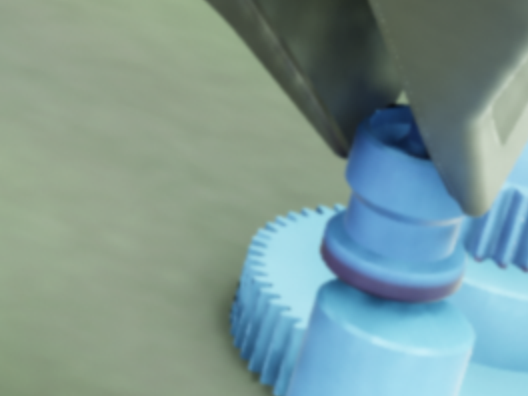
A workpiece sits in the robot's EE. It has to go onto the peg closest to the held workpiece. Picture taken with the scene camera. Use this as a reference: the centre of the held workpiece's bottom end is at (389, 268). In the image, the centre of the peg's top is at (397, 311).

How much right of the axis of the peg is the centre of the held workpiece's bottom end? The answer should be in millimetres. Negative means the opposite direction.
-2
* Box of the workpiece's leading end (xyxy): [318, 233, 460, 305]
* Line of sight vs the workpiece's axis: 64°
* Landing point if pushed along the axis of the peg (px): (385, 282)
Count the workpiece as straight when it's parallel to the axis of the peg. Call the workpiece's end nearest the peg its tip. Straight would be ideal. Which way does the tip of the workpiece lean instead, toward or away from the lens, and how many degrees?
Away from the lens, 4°
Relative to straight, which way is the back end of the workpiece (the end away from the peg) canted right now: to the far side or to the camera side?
Camera side
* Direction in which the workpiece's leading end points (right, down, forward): [-0.21, 0.88, 0.43]
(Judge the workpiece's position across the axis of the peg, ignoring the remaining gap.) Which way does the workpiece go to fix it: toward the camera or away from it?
Toward the camera, 6 mm.
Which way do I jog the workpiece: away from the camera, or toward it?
toward
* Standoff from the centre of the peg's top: 2 mm
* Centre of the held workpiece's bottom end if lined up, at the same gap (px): (402, 297)
